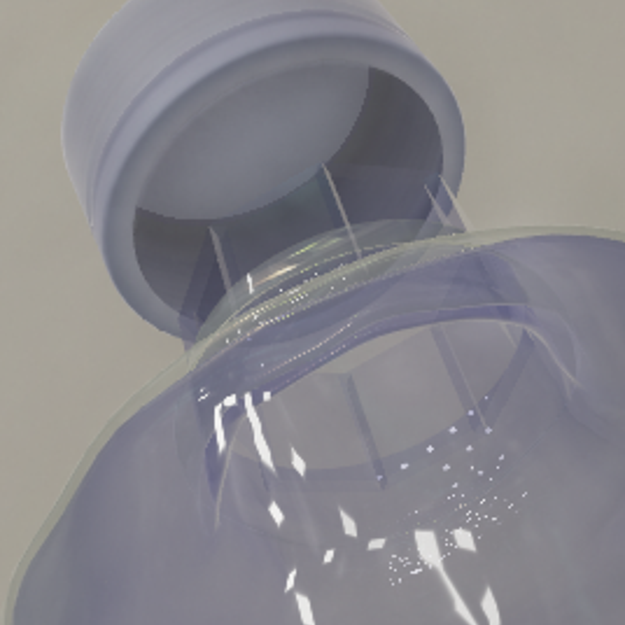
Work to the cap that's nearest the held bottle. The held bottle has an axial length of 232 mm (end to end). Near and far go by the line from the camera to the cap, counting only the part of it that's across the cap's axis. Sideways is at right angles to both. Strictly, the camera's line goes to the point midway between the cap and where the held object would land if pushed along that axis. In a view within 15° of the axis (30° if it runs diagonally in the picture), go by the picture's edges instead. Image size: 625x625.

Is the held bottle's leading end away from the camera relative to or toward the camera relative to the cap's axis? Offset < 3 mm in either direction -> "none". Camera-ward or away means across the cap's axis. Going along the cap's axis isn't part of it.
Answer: Away
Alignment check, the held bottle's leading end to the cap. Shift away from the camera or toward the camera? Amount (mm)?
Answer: Toward, 7.0 mm
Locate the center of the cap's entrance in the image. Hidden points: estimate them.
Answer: (293, 201)
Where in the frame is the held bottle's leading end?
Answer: (333, 279)
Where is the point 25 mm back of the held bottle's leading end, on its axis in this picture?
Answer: (427, 544)
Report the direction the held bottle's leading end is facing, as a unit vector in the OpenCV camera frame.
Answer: [-0.24, -0.58, 0.78]
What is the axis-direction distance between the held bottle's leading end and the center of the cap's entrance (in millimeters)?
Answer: 2.9 mm
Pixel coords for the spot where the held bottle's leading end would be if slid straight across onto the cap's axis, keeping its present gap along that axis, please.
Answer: (306, 223)
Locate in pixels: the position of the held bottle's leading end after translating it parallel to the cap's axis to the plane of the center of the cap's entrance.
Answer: (320, 257)
